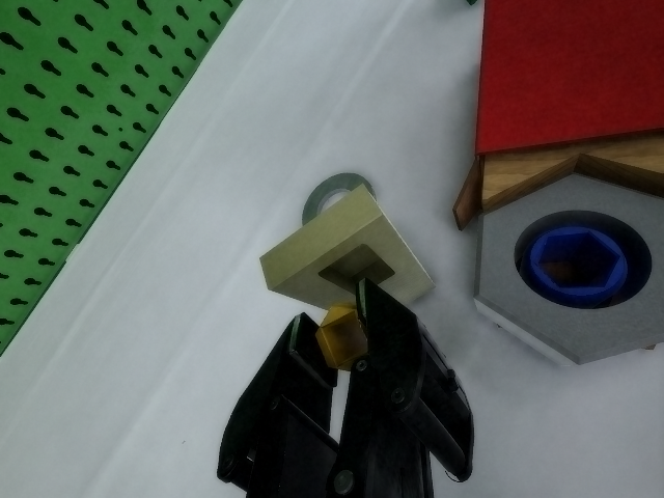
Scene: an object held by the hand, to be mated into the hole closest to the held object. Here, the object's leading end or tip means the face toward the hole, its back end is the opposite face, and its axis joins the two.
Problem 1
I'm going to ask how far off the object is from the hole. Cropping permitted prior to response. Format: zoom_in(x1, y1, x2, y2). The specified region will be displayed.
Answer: zoom_in(220, 180, 460, 420)
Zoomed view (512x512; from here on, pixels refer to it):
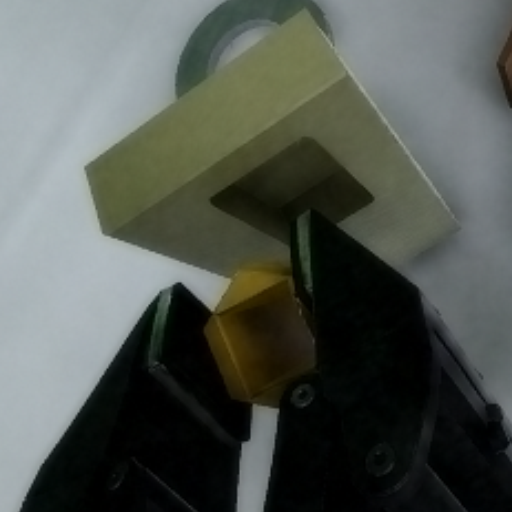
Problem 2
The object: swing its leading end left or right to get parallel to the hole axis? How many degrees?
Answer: 0°
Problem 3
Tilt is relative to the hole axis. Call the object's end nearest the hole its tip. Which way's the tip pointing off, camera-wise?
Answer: Toward the camera.
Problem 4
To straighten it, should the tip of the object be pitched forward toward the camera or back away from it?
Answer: The tip should be pitched back away from the camera.
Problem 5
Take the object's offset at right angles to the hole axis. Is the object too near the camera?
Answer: Yes
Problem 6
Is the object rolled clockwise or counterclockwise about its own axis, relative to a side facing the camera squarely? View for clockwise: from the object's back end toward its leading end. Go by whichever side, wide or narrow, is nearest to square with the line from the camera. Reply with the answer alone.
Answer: Counterclockwise
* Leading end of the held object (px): (278, 261)
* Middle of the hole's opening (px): (300, 200)
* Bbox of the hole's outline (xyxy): [204, 133, 377, 249]
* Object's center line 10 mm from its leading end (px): (297, 301)
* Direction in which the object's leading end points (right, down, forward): [-0.41, -0.86, 0.31]
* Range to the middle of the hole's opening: 14.9 cm
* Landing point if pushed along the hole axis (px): (256, 212)
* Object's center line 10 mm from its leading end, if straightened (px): (296, 299)
